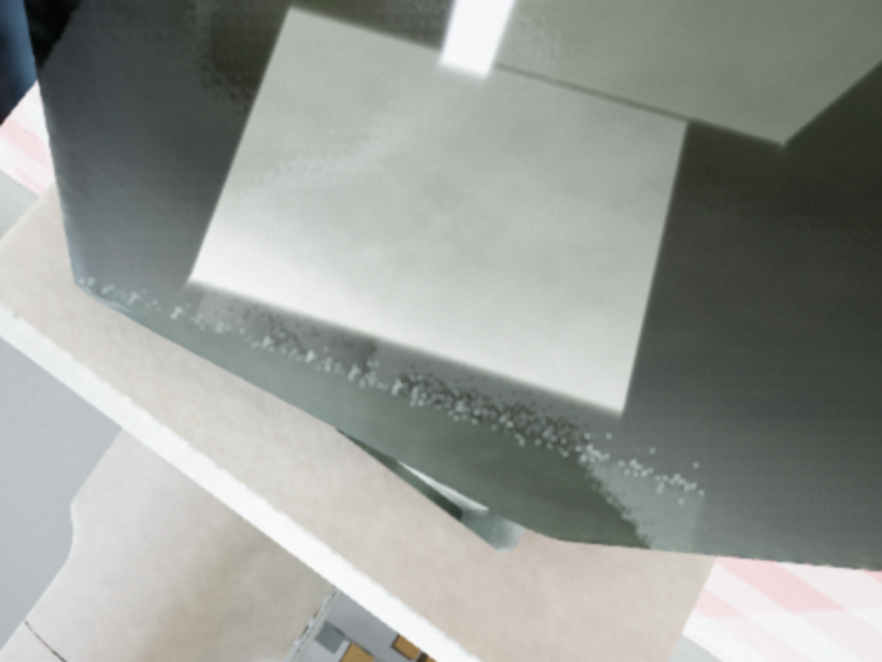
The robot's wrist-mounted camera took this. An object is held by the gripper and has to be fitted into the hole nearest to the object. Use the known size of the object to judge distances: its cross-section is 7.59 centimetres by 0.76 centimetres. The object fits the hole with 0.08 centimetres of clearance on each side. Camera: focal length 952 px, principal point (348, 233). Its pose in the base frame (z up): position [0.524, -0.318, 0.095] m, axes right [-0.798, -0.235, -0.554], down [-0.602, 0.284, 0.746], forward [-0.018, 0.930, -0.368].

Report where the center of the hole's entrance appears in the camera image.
(330, 389)
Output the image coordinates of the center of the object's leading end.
(328, 395)
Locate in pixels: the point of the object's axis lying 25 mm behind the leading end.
(372, 374)
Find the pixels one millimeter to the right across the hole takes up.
6.1
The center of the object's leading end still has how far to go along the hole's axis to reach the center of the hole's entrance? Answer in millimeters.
Hard to tell when looking along the axis: roughly 14 to 30 mm. A side view would settle it.
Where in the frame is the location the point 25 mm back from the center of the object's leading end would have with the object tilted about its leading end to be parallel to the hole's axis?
(375, 368)
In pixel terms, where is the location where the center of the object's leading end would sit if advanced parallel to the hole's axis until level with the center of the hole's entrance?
(303, 410)
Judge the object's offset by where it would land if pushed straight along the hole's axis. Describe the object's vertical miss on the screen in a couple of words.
Too far down
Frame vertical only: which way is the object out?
Toward the bottom
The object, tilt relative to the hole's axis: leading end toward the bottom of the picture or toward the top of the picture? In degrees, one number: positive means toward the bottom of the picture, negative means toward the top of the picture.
-2
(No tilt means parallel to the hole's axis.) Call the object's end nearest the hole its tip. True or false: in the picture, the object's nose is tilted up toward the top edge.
True
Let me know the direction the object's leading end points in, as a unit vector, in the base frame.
[0.00, 1.00, -0.03]
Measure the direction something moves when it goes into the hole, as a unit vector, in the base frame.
[0.00, 1.00, 0.00]
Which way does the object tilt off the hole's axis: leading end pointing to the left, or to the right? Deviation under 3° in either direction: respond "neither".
neither
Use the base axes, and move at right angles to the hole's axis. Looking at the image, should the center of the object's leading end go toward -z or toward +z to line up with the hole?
-z
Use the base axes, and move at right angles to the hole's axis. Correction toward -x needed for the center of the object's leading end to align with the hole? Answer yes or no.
Yes
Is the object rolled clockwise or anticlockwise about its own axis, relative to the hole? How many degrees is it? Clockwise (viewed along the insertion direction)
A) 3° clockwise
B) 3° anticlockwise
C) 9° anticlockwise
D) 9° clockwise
C
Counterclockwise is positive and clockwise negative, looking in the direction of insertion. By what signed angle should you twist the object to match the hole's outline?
-9°
